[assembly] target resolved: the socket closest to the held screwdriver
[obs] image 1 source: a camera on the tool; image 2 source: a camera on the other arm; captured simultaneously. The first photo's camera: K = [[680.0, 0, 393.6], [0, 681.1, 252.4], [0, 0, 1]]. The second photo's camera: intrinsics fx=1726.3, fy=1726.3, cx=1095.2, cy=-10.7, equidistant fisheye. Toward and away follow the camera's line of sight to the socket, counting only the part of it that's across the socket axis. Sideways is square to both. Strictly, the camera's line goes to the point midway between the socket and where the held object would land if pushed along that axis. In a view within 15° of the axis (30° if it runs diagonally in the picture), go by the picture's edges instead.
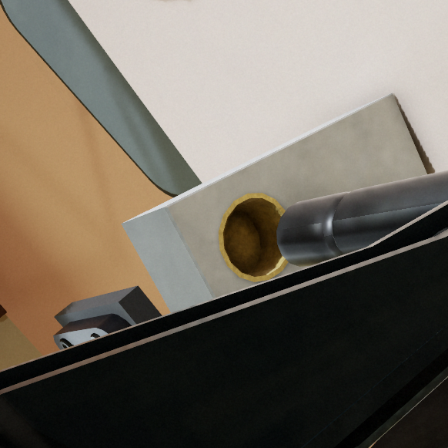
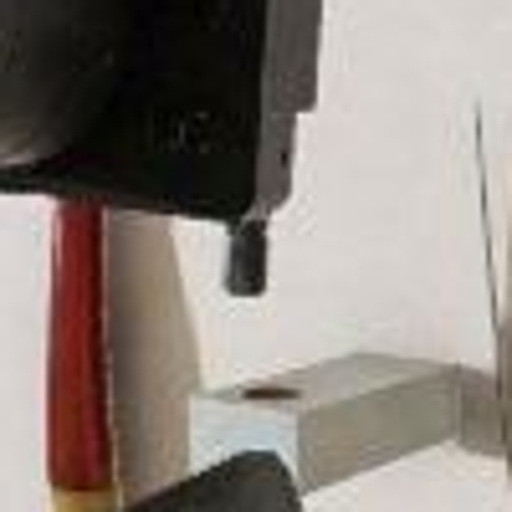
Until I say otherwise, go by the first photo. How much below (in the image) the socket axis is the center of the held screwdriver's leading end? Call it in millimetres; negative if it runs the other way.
+1.4
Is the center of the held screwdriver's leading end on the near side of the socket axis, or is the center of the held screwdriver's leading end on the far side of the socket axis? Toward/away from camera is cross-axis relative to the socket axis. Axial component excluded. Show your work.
The first photo: leading end at [299, 234], socket at [257, 237]
The second photo: leading end at [244, 293], socket at [273, 393]
Let g be the gap along the axis, d the offset away from the first photo's camera, and s the offset downward in the first photo
s ≈ 1.4 mm
In the first photo it looks 6.5 mm out along the axis: 0.58 g + 0.81 d - 0.01 s = 6.5
In the second photo it looks 21.1 mm out along the axis: 0.98 g + 0.13 d - 0.16 s = 21.1
Solving: g = 22.9 mm, d = -8.3 mm
So: Near side
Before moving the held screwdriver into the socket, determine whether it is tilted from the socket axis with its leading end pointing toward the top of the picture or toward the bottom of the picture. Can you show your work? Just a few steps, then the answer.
Leading end at [299, 234]
20 mm back along its center line: [388, 221]
If it were straight, that would be at [387, 212]
The difference has a component of 8.8 px toward the bottom of the picture
At about 7.14 px/mm, that's 8.8 / 7.14 = 1.2 mm
Its back end leans asin(1.2 / 20) = 3° that way, so its leading end points toward the top of the picture
So: Up
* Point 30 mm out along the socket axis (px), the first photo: [363, 208]
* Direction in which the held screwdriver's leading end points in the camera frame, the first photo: [-0.72, 0.08, 0.69]
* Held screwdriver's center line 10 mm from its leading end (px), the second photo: [245, 247]
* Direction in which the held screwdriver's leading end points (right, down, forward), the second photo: [-0.08, 1.00, 0.00]
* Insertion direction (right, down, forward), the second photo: [-0.03, 1.00, -0.03]
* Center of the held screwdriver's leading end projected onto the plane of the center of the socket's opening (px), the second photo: [247, 399]
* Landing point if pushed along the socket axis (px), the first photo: [222, 254]
